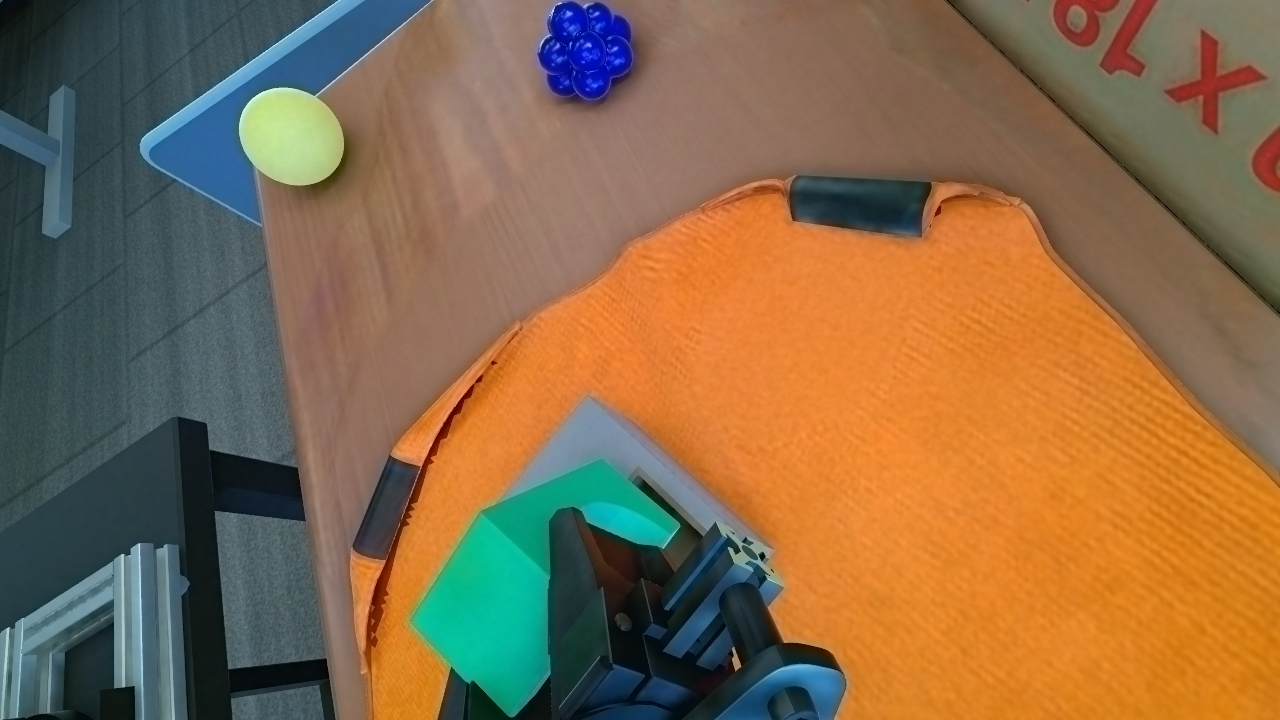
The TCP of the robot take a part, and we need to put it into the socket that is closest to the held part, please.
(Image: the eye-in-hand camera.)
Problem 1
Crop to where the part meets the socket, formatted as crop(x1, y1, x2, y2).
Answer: crop(410, 290, 800, 680)
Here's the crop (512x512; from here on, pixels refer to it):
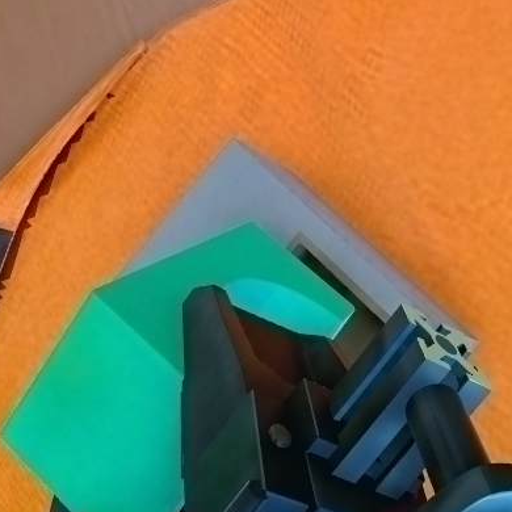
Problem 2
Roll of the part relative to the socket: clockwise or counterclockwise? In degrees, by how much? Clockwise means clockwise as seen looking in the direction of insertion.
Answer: Counterclockwise, 0.2°
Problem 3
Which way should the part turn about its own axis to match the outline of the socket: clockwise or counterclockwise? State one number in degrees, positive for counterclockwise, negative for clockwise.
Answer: -0.2
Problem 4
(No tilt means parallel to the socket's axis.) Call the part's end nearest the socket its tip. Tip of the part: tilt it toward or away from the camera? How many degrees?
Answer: Toward, 4.3°
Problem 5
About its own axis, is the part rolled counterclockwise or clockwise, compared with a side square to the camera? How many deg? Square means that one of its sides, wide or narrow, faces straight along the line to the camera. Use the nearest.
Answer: Counterclockwise, 16.6°
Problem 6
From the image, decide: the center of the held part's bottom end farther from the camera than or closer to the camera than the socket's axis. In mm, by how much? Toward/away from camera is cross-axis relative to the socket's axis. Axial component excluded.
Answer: Farther, 5 mm
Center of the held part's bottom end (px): [264, 316]
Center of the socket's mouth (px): [300, 338]
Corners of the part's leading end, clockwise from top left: [251, 219], [357, 307], [278, 413], [179, 324]
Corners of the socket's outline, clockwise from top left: [299, 242], [393, 331], [300, 443], [213, 345]
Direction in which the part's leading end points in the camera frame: [0.34, -0.03, 0.94]
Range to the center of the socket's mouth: 19.5 cm
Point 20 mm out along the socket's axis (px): [262, 332]
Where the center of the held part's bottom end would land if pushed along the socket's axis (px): [283, 320]
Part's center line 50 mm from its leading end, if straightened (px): [138, 290]
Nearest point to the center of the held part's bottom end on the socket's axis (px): [282, 336]
